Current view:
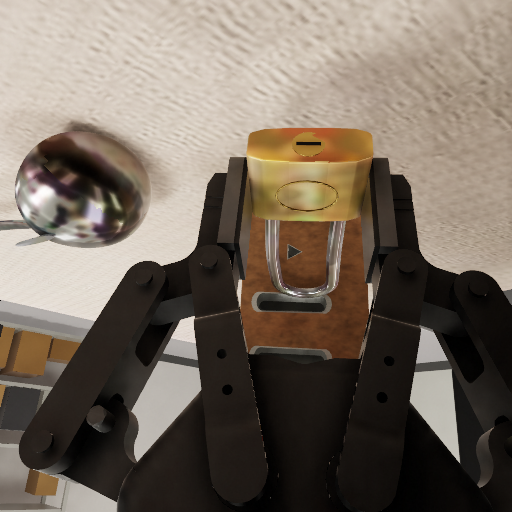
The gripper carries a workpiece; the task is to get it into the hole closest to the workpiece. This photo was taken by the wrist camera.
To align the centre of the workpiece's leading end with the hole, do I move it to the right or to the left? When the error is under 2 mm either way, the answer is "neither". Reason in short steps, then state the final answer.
Leading end at (304, 295), hole at (291, 302)
Gap along the axis ≈ 12.3 mm
Pushed straight in, it lands at (304, 303)
Its miss has a component of 12.6 px to the right
Scale that way ≈ 1.97 px/mm
Offset = 12.6 / 1.97 = 6.4 mm
=> Left

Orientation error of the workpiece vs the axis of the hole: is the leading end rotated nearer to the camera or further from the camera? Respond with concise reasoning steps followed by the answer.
Leading end at (304, 295)
50 mm back along its center line: (306, 237)
If it were straight, that would be at (306, 256)
The difference has a component of 20.5 px further from the camera
At about 2.33 px/mm, that's 20.5 / 2.33 = 8.8 mm
Its tail end leans asin(8.8 / 50) = 10° that way, so its leading end points nearer to the camera
=> Nearer

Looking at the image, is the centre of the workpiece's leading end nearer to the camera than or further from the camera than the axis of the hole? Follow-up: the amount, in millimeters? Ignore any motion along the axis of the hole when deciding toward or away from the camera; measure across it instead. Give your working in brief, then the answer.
Leading end at (304, 295), hole at (291, 302)
Gap along the axis ≈ 12.3 mm
Pushed straight in, it lands at (304, 303)
Its miss has a component of 0.6 px nearer to the camera
Scale that way ≈ 1.88 px/mm
Offset = 0.6 / 1.88 = 0.3 mm
=> Nearer, 0.3 mm

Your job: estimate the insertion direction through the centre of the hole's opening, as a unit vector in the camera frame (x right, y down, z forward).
[0.08, 0.38, 0.92]

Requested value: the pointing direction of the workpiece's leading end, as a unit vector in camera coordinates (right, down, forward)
[0.07, 0.54, 0.84]

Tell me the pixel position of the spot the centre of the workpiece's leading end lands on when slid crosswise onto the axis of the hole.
(291, 295)
